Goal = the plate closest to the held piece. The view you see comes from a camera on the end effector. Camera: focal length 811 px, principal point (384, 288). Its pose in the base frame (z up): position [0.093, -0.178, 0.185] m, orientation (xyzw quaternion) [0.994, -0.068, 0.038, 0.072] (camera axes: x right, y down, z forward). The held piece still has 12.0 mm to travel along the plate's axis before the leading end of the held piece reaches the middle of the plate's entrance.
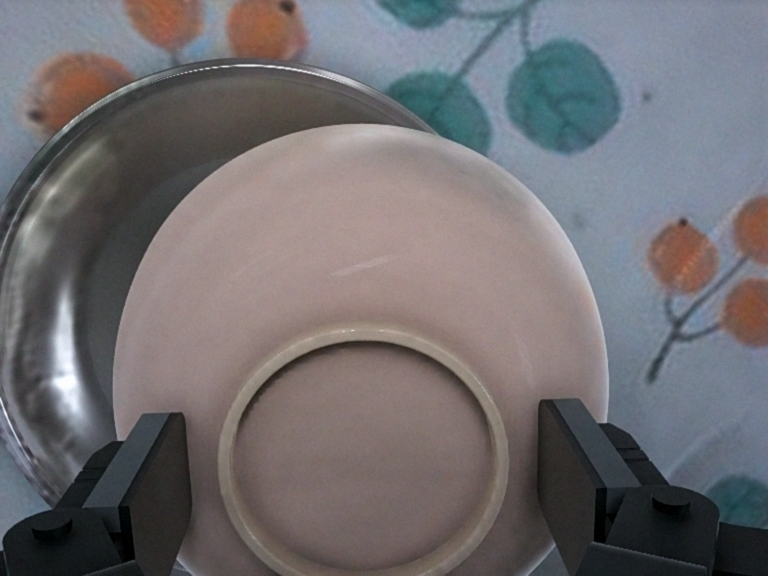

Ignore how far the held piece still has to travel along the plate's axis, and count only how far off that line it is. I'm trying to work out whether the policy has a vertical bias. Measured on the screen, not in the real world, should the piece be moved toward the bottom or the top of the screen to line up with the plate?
Top

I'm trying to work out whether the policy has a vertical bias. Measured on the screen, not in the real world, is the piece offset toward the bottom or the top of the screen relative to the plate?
Bottom

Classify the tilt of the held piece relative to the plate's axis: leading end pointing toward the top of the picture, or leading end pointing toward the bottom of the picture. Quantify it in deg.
5° up

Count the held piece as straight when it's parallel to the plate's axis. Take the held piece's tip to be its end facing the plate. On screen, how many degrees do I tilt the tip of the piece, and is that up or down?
5°, down

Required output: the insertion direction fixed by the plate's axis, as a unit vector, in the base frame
[0.00, 0.00, -1.00]

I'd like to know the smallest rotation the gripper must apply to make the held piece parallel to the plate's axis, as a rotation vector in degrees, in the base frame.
[-5, 4, 0]

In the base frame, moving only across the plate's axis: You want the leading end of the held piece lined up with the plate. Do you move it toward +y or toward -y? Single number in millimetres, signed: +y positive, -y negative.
+9.0

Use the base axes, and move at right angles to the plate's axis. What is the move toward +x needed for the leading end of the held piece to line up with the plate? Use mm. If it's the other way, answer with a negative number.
-26.4

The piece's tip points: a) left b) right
b

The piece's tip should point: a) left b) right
a

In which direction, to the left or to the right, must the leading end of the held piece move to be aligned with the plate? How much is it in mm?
27.3 mm left

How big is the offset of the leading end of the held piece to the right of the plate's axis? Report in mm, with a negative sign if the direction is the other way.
+27.3

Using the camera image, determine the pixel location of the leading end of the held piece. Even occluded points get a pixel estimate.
(362, 365)

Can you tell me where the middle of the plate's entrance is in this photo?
(255, 336)

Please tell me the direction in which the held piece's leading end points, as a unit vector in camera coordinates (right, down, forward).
[-0.03, -0.22, 0.97]

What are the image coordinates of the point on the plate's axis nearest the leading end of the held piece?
(252, 346)

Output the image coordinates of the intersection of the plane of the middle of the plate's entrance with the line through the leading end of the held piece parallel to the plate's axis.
(359, 354)
